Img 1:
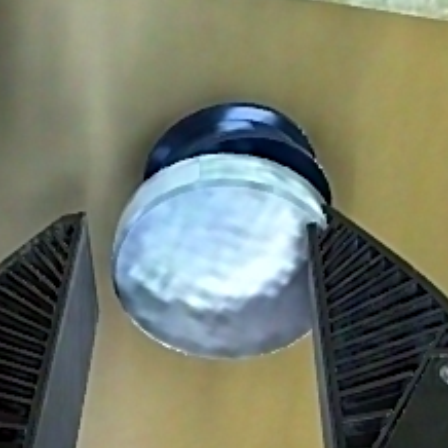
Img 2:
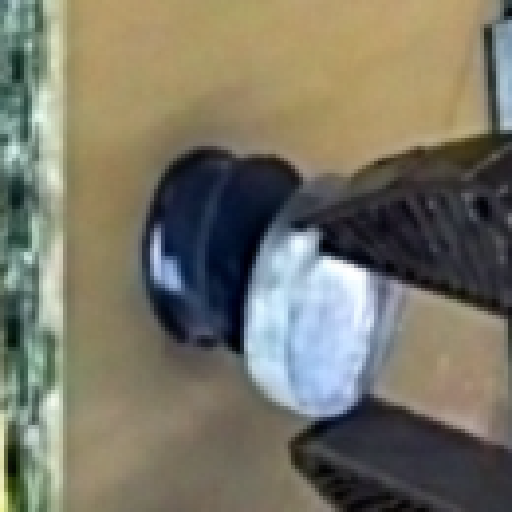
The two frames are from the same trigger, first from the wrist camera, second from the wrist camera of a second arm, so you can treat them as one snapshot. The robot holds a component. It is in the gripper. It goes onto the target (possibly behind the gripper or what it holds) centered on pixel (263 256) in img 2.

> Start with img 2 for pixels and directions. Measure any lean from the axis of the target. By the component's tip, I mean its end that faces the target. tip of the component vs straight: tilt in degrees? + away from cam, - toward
-4.2°
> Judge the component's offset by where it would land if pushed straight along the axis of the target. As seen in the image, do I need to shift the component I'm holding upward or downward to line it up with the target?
upward
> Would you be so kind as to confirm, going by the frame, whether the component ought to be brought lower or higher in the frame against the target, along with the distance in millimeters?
Higher, 4.5 mm
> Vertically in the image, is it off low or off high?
Low
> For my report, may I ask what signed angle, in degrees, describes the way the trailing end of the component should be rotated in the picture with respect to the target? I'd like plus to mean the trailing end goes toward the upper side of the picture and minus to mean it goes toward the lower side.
+8.4°
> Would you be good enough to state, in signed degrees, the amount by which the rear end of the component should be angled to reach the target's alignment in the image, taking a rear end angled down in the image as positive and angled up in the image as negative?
-8.4°
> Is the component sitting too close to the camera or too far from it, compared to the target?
Too far
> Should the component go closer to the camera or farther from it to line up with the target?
Closer
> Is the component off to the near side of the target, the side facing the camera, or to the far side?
far
